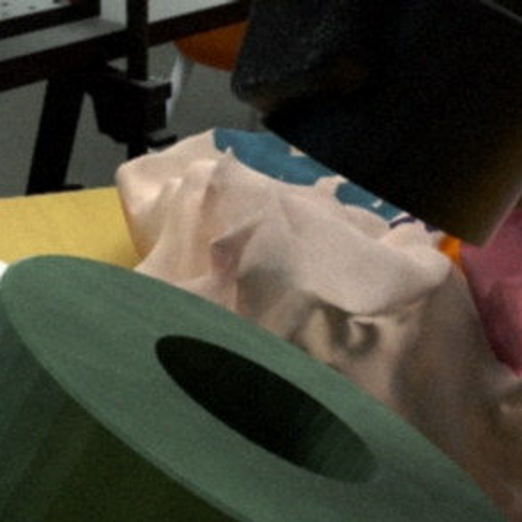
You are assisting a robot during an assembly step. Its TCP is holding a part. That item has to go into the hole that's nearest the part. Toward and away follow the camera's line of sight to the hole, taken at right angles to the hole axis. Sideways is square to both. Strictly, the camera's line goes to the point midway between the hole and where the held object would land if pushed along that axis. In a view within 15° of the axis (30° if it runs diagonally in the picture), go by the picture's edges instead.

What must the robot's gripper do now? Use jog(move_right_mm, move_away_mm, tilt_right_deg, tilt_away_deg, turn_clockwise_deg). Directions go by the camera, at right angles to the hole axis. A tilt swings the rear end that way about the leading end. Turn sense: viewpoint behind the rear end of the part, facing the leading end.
jog(4.4, -5.1, -1, 0, 0)
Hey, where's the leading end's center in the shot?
[369, 183]
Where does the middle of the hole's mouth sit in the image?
[266, 404]
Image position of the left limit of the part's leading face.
[259, 118]
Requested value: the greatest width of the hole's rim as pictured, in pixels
259 px
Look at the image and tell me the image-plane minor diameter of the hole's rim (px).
71 px
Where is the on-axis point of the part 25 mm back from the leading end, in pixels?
[470, 28]
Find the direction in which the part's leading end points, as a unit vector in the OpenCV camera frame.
[-0.47, 0.83, 0.31]
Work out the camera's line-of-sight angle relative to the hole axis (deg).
73.8 degrees
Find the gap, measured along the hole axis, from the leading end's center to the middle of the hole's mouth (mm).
35.6 mm
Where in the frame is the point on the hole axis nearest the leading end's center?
[395, 200]
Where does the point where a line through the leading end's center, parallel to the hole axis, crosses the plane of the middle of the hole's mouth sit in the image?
[246, 382]
